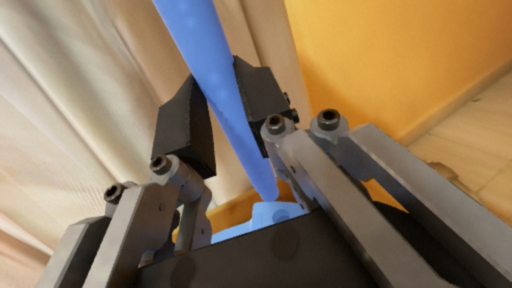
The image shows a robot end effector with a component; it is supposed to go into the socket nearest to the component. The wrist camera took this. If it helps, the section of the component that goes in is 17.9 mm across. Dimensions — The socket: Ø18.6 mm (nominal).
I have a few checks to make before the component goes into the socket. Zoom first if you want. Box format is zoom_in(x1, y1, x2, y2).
zoom_in(200, 110, 340, 250)
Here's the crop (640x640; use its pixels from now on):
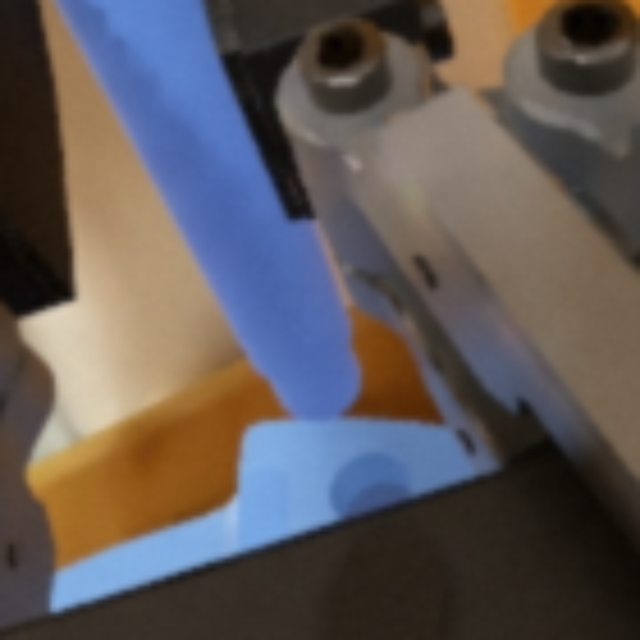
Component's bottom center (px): [319, 383]
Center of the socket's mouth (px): [370, 489]
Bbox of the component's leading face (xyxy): [278, 345, 361, 424]
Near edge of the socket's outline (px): [386, 524]
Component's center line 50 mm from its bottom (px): [259, 248]
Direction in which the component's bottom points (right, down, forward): [0.26, 0.64, 0.72]
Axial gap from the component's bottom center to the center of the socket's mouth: 30.9 mm
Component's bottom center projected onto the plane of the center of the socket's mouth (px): [357, 467]
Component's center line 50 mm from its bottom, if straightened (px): [240, 209]
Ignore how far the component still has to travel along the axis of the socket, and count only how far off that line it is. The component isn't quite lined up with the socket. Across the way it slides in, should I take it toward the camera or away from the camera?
toward
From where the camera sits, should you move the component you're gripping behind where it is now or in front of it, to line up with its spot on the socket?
In front
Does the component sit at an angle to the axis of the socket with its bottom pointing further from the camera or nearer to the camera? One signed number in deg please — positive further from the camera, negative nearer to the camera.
12.5
